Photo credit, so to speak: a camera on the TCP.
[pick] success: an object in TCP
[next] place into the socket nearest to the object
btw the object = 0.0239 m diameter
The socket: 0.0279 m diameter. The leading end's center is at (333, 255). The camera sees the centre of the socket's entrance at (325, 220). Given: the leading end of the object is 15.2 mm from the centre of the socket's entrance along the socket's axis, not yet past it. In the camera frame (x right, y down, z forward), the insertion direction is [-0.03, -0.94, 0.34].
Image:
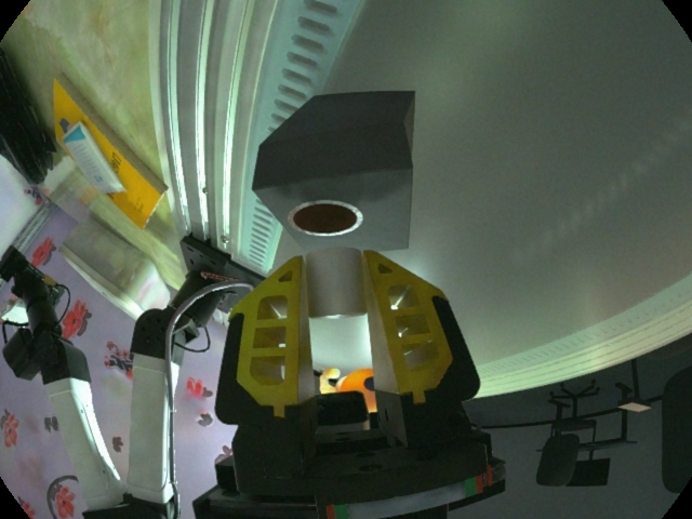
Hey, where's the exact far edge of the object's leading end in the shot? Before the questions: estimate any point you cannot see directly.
(332, 262)
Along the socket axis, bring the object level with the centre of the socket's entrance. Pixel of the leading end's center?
(332, 223)
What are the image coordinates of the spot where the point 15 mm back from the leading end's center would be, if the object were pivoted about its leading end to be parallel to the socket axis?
(333, 290)
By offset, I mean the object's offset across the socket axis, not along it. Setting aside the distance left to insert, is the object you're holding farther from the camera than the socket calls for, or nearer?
Farther
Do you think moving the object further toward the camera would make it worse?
No
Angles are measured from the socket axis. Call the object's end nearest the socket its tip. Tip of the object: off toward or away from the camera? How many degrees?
Toward, 5°
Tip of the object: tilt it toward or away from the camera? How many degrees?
Away, 5°
